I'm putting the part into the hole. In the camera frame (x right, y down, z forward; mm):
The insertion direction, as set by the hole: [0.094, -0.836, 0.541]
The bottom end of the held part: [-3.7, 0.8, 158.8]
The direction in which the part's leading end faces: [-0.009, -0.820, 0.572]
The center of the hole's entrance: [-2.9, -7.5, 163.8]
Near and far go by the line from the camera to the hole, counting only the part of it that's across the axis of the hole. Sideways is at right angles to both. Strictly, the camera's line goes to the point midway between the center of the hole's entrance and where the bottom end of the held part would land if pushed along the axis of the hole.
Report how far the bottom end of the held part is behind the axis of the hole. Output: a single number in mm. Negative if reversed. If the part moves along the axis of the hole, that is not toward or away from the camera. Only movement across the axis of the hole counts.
0.3
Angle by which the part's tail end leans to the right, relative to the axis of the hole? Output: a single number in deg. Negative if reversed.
6
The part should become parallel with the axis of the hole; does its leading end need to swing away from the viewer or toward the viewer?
toward
